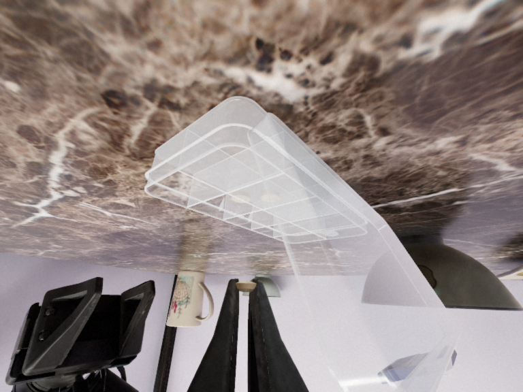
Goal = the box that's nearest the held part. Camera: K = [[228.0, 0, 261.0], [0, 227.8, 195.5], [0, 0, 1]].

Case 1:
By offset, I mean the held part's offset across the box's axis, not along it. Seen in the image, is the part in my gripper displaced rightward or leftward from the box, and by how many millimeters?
Leftward, 3.7 mm

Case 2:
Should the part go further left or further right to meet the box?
right

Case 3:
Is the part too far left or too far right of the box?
left
